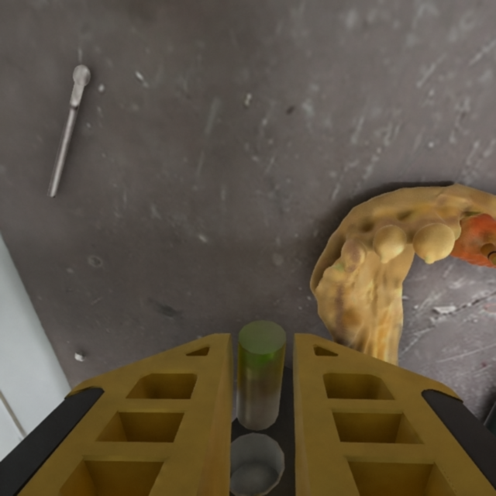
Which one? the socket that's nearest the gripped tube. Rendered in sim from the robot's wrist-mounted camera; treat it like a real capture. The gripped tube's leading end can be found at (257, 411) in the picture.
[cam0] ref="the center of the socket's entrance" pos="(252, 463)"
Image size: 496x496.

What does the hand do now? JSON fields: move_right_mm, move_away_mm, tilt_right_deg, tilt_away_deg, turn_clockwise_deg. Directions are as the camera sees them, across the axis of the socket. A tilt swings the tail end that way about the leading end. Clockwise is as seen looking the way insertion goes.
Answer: {"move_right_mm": -2.5, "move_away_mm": -7.3, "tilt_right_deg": -5, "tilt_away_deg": 1, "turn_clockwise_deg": 0}
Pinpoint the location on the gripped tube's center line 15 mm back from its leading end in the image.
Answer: (259, 371)
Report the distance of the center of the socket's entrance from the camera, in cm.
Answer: 11.7 cm
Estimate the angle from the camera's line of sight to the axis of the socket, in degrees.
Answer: 32
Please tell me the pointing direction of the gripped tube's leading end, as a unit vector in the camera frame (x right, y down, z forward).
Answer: [-0.03, 0.87, 0.49]
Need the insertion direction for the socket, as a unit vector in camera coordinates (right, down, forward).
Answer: [0.06, 0.88, 0.47]
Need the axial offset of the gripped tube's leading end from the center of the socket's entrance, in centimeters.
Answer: 1.11
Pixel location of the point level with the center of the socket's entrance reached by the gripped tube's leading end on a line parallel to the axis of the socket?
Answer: (259, 437)
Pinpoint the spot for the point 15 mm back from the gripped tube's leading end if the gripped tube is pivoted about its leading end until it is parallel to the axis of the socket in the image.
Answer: (254, 370)
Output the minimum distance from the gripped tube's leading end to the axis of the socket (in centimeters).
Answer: 0.77
